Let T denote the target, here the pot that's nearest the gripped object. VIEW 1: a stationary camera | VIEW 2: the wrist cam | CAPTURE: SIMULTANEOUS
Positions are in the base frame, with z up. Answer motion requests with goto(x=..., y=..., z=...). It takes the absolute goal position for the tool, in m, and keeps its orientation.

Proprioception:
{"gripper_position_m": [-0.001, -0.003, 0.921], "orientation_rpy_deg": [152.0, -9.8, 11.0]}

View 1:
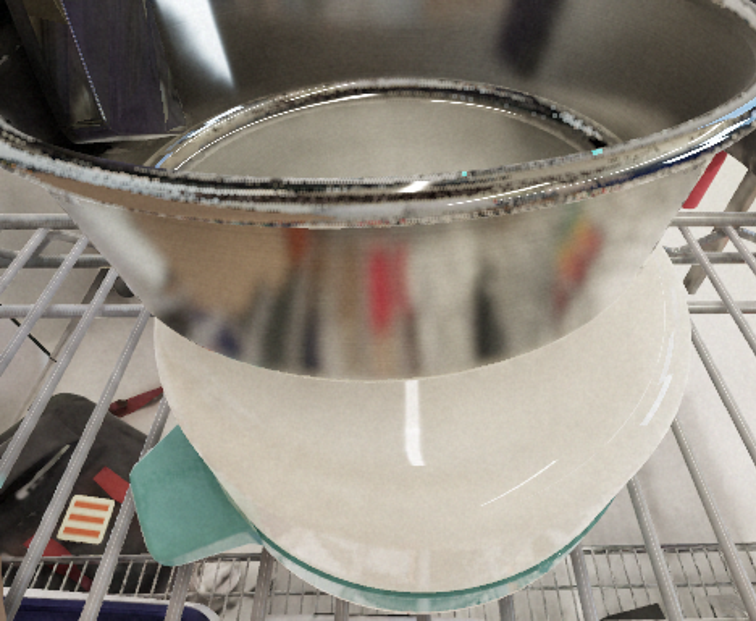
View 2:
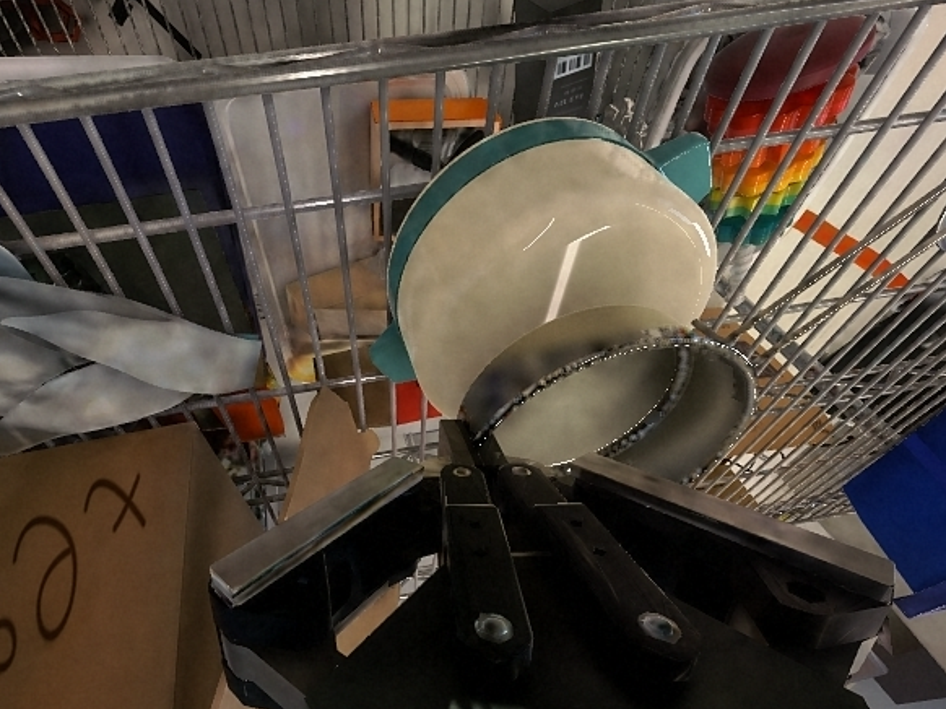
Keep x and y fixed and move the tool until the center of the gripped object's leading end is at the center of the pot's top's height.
goto(x=-0.001, y=-0.003, z=0.901)

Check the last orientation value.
[152.0, -9.8, 11.0]
